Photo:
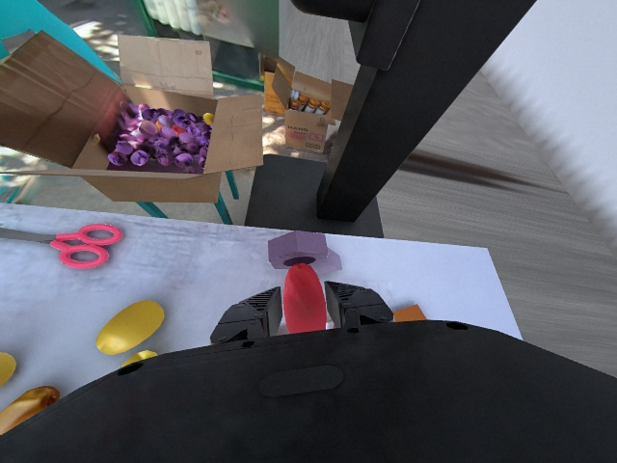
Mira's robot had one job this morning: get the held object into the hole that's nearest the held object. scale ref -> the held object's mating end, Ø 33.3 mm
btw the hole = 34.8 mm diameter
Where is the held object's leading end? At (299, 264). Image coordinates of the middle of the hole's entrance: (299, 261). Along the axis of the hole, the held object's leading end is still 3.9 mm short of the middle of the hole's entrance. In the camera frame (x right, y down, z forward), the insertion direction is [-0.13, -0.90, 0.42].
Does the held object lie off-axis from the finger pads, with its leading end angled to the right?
No
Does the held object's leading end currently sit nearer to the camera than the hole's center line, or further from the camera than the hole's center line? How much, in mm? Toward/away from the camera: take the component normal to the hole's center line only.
Hard to tell from this view: probably between 9 mm nearer and 7 mm further. I'd look again from closer, or from another side.
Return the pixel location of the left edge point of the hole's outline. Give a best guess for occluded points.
(282, 264)
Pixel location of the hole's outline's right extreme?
(315, 259)
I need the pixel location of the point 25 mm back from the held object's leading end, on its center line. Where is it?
(302, 289)
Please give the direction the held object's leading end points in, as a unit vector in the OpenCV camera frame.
[-0.14, -0.89, 0.42]
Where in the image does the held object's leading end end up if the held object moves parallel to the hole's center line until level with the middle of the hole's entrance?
(299, 260)
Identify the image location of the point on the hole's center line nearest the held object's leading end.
(299, 265)
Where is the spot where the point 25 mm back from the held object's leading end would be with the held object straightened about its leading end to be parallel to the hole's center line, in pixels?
(302, 289)
